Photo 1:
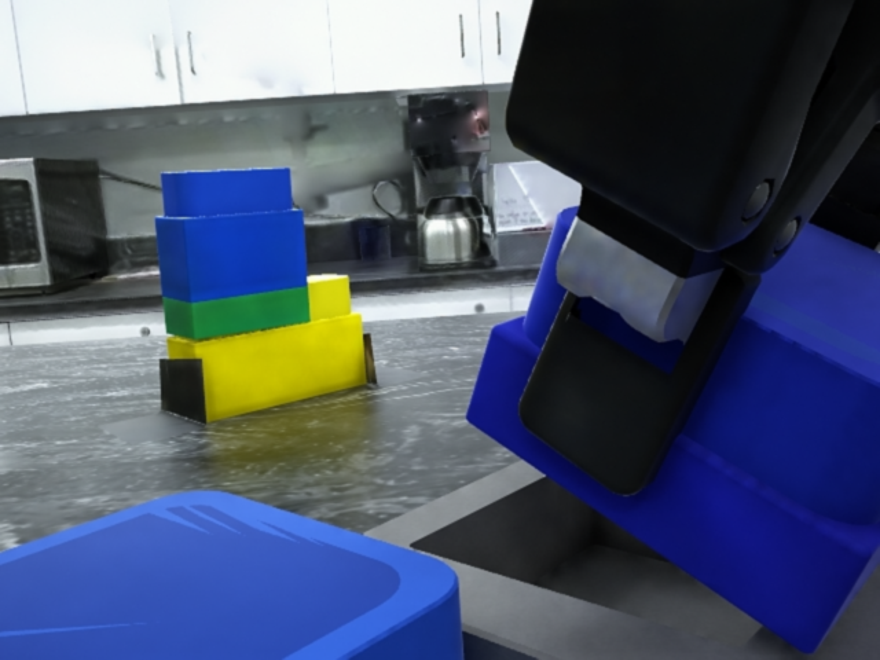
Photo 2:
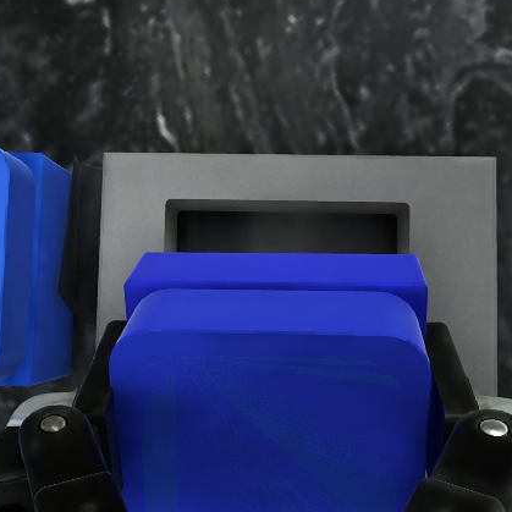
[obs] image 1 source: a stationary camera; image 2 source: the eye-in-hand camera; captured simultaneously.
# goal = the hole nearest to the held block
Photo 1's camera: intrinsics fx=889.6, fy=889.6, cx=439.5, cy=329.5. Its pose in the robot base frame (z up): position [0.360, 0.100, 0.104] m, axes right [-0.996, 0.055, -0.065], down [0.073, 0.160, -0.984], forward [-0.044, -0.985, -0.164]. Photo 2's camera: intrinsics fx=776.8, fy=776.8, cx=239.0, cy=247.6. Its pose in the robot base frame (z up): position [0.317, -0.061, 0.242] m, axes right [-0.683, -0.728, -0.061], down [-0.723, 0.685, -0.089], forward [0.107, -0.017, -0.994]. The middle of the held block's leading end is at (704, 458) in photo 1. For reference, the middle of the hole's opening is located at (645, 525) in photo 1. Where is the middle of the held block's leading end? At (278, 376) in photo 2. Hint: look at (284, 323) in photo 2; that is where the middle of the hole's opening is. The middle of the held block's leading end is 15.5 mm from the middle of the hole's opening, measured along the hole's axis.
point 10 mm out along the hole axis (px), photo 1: (644, 475)
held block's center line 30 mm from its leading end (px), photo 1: (771, 311)
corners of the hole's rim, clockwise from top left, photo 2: (165, 198), (409, 202), (408, 453), (157, 444)
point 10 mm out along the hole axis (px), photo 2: (283, 323)
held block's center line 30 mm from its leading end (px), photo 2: (271, 447)
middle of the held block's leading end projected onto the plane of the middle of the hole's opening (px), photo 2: (279, 371)
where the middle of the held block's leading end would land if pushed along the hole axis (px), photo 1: (706, 541)
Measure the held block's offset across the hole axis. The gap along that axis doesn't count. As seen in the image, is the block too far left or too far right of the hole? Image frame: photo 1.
Too far right
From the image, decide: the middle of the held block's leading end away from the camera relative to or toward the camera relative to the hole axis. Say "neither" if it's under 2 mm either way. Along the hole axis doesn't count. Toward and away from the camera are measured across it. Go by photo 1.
toward
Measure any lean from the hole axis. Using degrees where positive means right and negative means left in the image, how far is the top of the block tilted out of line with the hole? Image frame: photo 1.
20.6°
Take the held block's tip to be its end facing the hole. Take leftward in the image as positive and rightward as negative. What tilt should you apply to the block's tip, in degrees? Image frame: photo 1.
-20.6°
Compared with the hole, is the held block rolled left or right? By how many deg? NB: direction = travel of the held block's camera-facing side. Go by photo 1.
right, 1.0°
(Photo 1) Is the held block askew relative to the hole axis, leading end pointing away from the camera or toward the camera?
away
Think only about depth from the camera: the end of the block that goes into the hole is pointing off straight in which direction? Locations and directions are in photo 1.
Away from the camera
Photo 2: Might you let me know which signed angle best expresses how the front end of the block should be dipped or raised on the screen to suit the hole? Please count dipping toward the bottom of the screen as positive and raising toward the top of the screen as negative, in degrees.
+24.4°
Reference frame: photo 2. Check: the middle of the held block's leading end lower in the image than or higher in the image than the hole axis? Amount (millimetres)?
lower, 12.6 mm
